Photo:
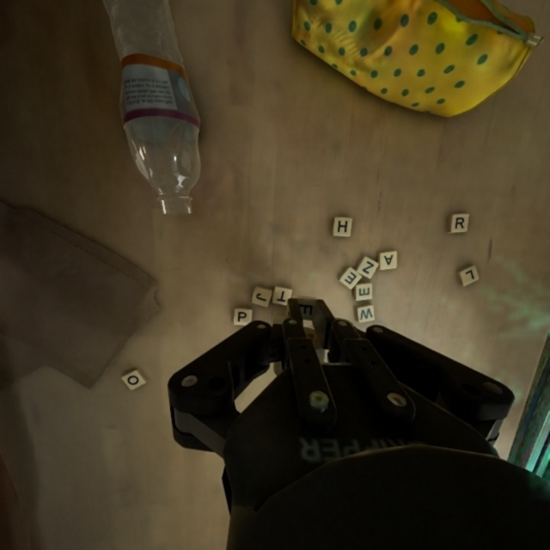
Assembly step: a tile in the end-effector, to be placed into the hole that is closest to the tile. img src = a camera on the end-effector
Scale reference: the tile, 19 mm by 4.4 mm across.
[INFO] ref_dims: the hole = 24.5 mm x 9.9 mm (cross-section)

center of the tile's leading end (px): (303, 319)
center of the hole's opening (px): (300, 336)
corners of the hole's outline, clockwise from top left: (284, 333), (313, 333), (316, 339), (285, 339)
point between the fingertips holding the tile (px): (304, 309)
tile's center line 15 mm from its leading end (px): (305, 301)
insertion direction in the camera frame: [-0.04, 0.98, 0.19]
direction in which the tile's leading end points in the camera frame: [-0.05, 0.96, 0.27]
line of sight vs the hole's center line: 63°
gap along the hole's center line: 13.8 mm
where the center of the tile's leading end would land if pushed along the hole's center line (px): (302, 334)

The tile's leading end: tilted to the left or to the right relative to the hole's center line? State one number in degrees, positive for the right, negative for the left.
-1

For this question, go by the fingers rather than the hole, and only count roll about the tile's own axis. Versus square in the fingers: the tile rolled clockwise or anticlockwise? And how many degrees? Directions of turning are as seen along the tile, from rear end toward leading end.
clockwise, 9°

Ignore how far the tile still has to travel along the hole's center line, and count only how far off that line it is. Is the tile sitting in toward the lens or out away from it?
out

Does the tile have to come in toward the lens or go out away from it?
in

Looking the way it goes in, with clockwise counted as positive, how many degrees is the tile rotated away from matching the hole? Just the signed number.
+12

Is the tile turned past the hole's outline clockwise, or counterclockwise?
clockwise
